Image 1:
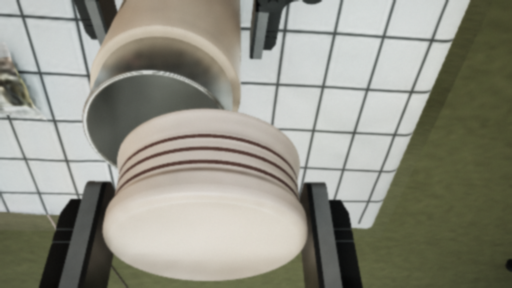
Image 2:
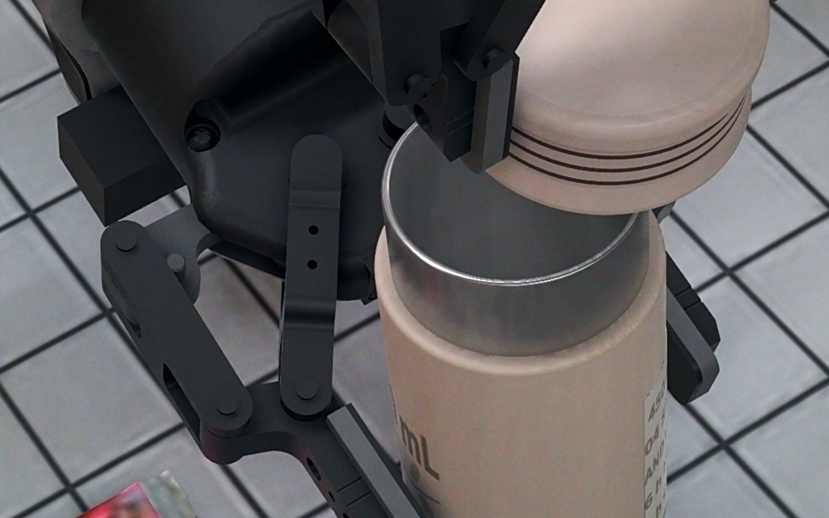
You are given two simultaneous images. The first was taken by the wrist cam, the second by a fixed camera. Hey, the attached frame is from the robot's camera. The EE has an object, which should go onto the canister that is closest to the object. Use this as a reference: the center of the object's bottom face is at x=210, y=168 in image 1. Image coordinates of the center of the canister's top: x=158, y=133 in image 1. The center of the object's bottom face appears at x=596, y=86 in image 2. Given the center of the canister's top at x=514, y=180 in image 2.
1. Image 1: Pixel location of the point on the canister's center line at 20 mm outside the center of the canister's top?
x=150, y=170
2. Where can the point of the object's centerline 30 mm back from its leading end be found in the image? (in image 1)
x=207, y=245
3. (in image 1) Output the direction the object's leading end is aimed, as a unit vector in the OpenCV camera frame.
[-0.03, -0.79, 0.61]
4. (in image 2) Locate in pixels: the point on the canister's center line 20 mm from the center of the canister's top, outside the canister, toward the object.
x=510, y=116
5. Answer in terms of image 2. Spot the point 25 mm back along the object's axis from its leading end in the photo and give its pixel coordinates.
x=607, y=13
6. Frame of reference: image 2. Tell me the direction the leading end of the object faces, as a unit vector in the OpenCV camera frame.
[-0.03, 0.52, 0.85]
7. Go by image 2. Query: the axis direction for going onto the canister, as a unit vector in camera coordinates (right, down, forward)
[0.08, 0.64, 0.77]
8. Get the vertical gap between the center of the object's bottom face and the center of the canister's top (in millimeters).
16.8 mm
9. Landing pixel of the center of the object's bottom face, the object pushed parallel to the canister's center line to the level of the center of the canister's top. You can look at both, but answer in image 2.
x=597, y=140
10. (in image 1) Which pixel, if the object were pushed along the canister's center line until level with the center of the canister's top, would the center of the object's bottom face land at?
x=212, y=137
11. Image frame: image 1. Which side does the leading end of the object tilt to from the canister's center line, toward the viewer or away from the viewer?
toward
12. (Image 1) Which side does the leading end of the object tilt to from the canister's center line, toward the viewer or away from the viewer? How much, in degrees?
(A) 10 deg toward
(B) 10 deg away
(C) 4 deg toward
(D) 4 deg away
A
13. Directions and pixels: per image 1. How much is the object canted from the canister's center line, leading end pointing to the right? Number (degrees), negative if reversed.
-2
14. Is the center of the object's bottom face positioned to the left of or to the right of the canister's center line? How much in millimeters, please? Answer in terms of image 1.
right, 20.8 mm
